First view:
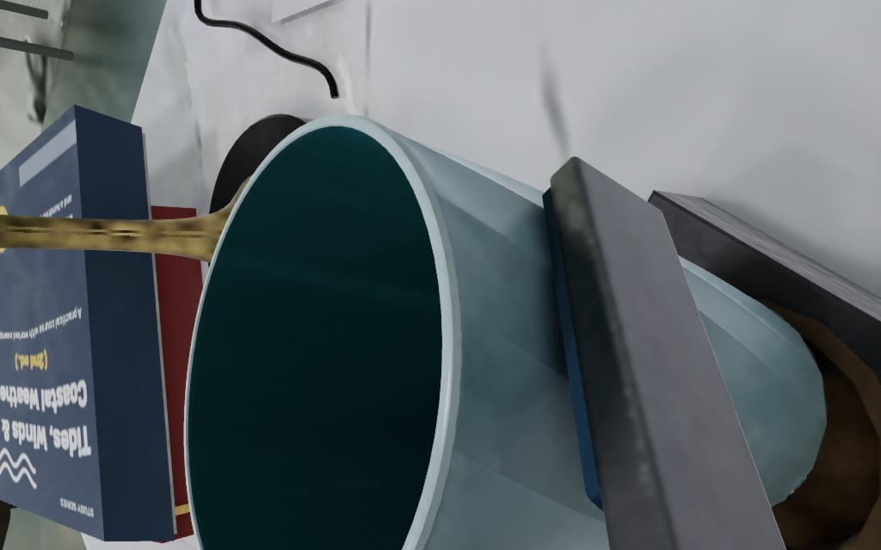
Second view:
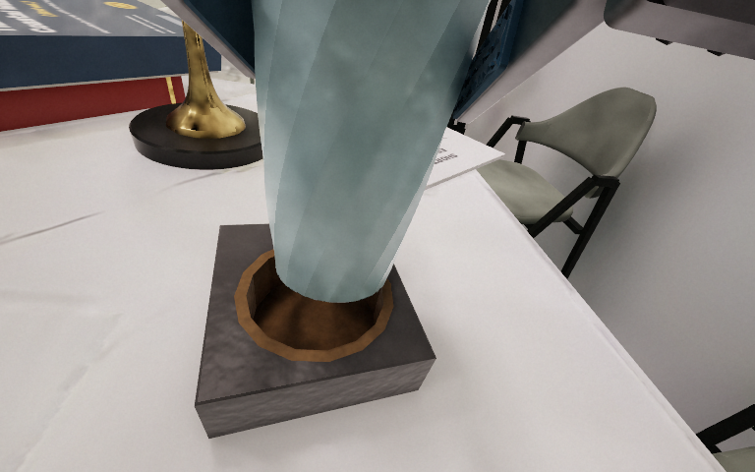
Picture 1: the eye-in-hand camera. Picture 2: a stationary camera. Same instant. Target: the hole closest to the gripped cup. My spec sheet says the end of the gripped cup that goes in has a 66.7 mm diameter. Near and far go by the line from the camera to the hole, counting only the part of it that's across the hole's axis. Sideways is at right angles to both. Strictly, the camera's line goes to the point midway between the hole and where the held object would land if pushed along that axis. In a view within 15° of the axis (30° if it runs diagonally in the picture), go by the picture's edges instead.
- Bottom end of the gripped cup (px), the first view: [713, 402]
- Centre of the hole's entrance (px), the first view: [735, 444]
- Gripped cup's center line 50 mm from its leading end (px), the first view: [593, 394]
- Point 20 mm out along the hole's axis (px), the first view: [703, 457]
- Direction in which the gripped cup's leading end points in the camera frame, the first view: [0.77, 0.15, 0.62]
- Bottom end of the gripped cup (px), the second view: [333, 266]
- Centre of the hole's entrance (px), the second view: [318, 289]
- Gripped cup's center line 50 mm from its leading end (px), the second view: [345, 176]
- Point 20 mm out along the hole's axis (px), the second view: [320, 262]
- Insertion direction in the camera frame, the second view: [-0.18, 0.77, 0.62]
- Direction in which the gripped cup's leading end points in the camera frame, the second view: [-0.19, 0.87, 0.45]
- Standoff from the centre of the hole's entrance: 0.73 cm
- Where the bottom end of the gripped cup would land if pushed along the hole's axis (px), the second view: [331, 275]
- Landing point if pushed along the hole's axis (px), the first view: [724, 399]
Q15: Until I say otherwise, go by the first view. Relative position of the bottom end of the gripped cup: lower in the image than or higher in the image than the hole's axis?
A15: Higher
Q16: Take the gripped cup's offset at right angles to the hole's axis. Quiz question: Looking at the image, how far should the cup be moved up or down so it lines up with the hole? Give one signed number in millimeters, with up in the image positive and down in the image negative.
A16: -11.9 mm
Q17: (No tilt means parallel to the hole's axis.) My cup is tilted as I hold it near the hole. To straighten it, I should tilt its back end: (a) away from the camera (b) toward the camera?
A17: b
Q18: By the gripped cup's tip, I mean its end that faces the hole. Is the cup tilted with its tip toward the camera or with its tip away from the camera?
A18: It's tilted 2° with its tip toward the camera.
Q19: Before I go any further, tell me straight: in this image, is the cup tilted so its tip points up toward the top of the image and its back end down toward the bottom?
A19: No
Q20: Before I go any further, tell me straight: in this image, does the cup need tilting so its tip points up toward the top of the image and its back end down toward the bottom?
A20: Yes
